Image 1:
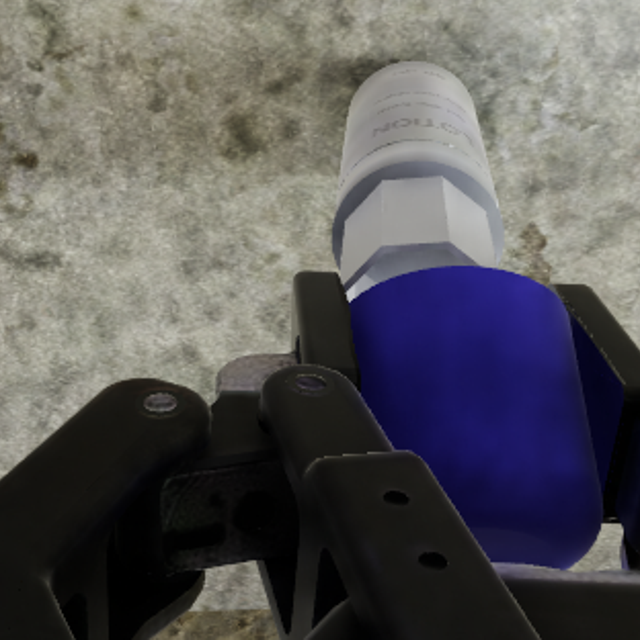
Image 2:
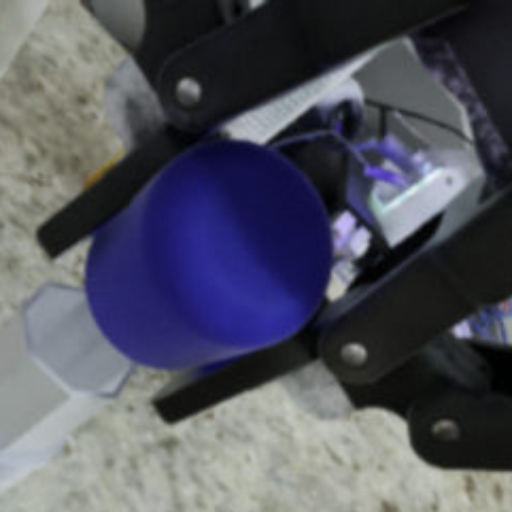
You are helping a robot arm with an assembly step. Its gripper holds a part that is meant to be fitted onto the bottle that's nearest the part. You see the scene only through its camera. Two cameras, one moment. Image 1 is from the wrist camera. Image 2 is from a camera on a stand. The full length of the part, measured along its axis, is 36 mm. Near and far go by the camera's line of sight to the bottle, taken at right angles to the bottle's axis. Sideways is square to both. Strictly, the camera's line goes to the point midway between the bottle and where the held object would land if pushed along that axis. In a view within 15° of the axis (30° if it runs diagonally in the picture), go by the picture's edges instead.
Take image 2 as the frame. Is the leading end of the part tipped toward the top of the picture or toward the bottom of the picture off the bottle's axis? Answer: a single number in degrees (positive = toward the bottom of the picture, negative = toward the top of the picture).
-5
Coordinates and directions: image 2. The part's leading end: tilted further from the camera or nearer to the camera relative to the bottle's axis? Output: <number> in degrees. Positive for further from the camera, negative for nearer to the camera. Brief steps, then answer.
If it were straight, the part would be seen about 54° from end-on
It's seen about 28° from end-on
Its rear end leans 54 - 28 = 26° nearer to the camera, so its leading end points further from the camera
=> +26
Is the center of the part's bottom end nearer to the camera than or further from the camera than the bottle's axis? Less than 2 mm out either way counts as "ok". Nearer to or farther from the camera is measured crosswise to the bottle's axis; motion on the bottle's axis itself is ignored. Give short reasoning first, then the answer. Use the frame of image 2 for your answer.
Image 2: leading end at [167, 284], bottle at [81, 338]
Image 1: leading end at [448, 335], bottle at [419, 315]
Let g be the gap along the axis, d the offset away from image 2's camera, and s the offset downward in image 2
s ≈ 3.2 mm
In image 2 it looks 20.9 mm out along the axis: 0.72 g + 0.7 d - 0.01 s = 20.9
In image 1 it looks 3.4 mm out along the axis: 0.47 g - 0.87 d + 0.12 s = 3.4
Solving: g = 21.3 mm, d = 8.0 mm
=> Further
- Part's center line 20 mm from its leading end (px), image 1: [461, 451]
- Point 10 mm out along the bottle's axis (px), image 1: [421, 343]
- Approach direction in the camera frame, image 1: [0.16, -0.41, 0.90]
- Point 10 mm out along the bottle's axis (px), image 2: [106, 316]
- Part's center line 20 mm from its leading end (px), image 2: [212, 259]
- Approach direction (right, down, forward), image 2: [-0.61, 0.43, 0.67]
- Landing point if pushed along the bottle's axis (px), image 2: [109, 333]
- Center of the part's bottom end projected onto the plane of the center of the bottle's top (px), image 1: [441, 276]
